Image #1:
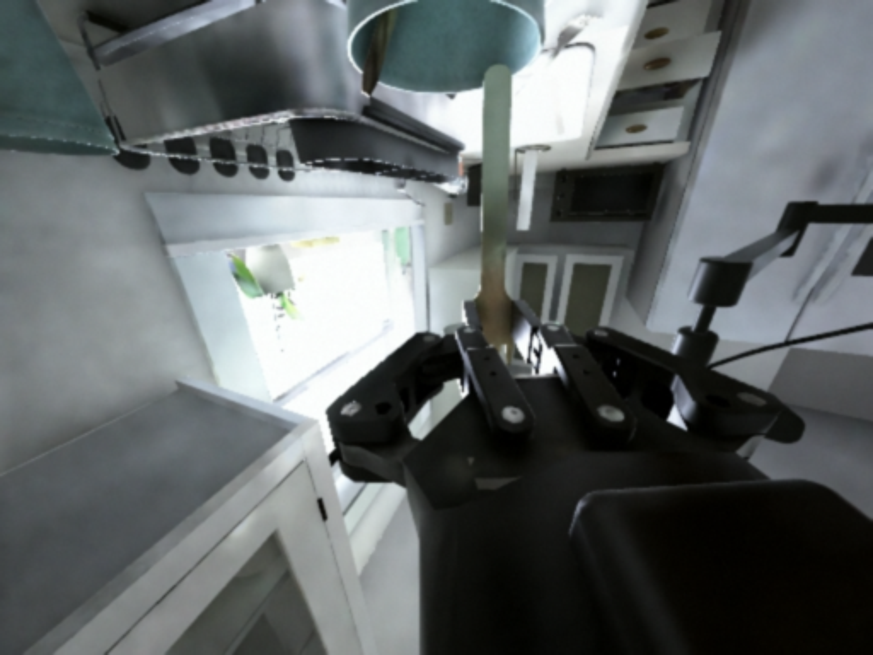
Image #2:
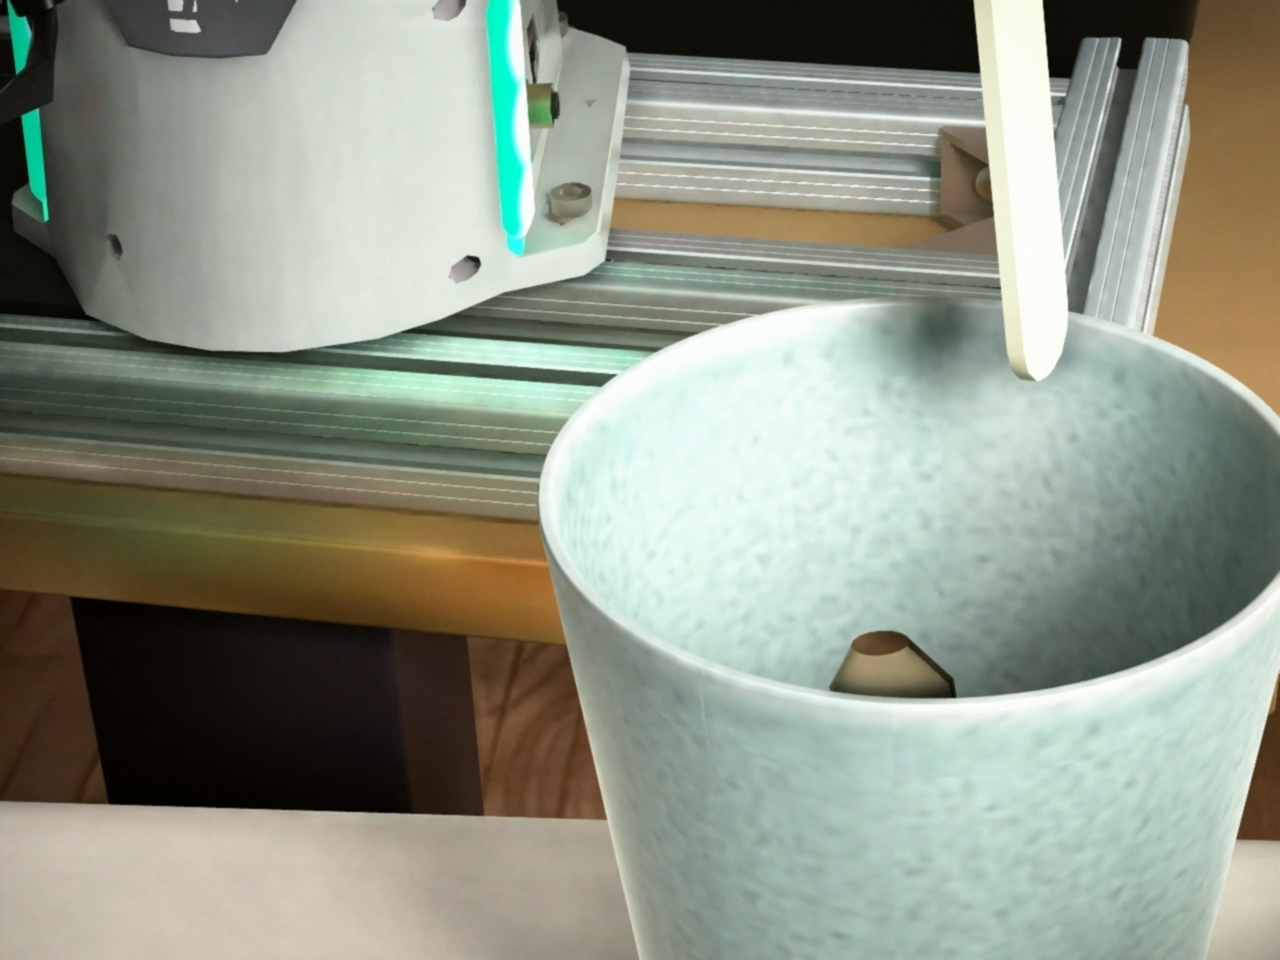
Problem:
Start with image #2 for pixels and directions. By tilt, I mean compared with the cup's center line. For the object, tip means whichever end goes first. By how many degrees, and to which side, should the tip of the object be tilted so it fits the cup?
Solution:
6° to the left
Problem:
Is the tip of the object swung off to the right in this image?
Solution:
Yes.
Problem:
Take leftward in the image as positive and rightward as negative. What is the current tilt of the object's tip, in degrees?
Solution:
-6°
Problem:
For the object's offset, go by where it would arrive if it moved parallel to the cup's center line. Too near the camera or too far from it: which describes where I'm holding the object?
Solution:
Too far from it.
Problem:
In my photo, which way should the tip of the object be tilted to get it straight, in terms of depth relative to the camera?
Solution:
Away from the camera
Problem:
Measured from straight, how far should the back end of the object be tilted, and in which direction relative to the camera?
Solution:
3°, toward the camera
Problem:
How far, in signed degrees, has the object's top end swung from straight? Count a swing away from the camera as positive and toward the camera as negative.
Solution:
+3°
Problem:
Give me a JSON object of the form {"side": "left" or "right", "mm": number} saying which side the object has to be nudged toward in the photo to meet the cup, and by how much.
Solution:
{"side": "left", "mm": 13.8}
